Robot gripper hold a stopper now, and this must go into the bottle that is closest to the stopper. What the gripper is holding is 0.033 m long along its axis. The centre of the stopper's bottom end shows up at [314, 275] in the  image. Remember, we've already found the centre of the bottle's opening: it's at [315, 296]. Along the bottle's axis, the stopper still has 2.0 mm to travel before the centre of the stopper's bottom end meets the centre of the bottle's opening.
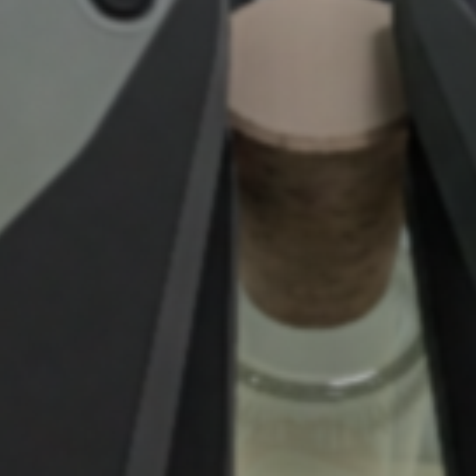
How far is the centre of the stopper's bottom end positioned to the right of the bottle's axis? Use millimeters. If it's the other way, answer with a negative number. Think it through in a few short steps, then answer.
Lower end at [314, 275], bottle at [315, 296]
Gap along the axis ≈ 2.0 mm
Pushed straight in, it lands at [314, 286]
Its miss has a component of 1.1 px to the left
Scale that way ≈ 9.0 px/mm
Offset = 1.1 / 9.0 = 0.1 mm
Answer: -0.1
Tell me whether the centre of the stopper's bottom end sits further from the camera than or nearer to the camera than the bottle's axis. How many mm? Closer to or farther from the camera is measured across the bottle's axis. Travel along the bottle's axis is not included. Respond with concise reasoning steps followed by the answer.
Lower end at [314, 275], bottle at [315, 296]
Gap along the axis ≈ 2.0 mm
Pushed straight in, it lands at [314, 286]
Its miss has a component of 10.7 px further from the camera
Scale that way ≈ 6.69 px/mm
Offset = 10.7 / 6.69 = 1.6 mm
Answer: 1.6 mm further
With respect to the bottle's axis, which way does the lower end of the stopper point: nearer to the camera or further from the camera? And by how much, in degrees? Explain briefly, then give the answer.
Lower end at [314, 275]
30 mm back along its center line: [319, 84]
If it were straight, that would be at [320, 78]
The difference has a component of 6.5 px nearer to the camera
At about 6.75 px/mm, that's 6.5 / 6.75 = 1.0 mm
Its upper end leans asin(1.0 / 30) = 2° that way, so its lower end points further from the camera
Answer: 2° further
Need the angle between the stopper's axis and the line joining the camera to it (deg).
38
